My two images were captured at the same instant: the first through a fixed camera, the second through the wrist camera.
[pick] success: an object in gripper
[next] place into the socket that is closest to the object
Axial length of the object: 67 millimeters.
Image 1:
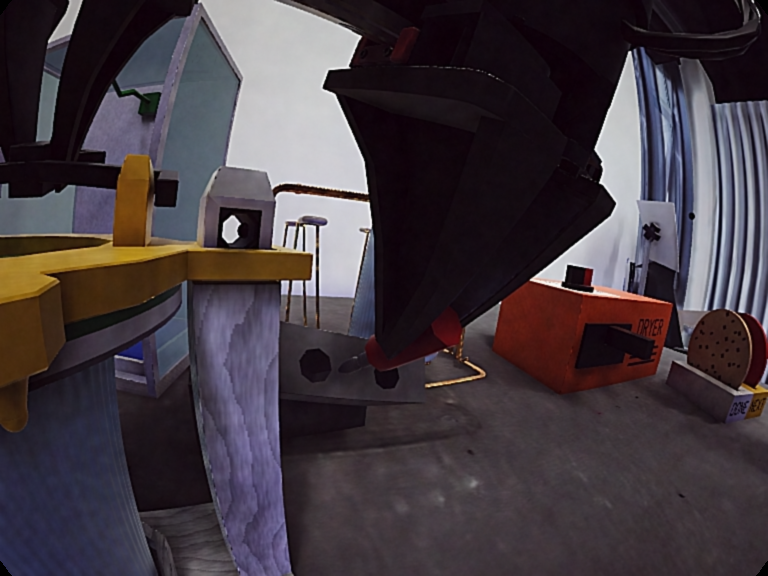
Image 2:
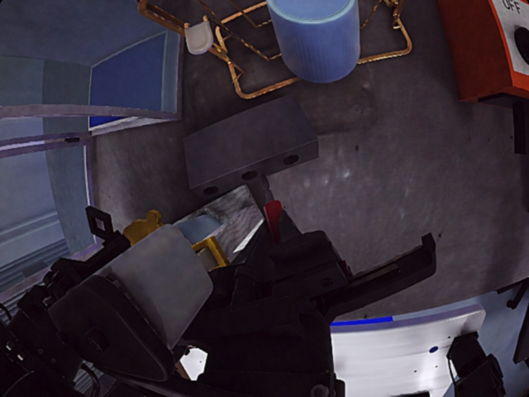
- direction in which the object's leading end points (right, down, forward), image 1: [-0.58, 0.40, 0.70]
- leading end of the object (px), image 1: [340, 370]
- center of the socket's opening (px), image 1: [315, 365]
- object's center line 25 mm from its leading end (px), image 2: [269, 197]
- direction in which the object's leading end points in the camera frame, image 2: [-0.26, -0.85, 0.47]
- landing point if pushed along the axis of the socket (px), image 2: [261, 171]
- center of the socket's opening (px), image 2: [249, 175]
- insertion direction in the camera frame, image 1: [-0.58, 0.31, 0.75]
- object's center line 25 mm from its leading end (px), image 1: [370, 357]

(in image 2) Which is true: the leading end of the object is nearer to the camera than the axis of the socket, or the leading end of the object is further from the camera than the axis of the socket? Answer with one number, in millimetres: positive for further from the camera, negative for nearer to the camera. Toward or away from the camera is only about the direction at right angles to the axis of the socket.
-0.4

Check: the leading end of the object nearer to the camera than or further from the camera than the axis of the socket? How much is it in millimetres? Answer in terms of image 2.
nearer, 0.4 mm
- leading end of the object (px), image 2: [262, 173]

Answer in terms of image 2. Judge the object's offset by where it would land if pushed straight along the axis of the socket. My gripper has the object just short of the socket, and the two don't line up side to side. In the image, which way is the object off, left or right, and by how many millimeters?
Right, 11.4 mm
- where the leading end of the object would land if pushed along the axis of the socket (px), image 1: [337, 370]
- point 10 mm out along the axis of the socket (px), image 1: [325, 363]

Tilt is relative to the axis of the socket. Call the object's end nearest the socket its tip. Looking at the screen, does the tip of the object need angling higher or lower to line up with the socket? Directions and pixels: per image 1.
Higher

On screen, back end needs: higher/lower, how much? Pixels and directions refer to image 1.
Lower, 5.6°
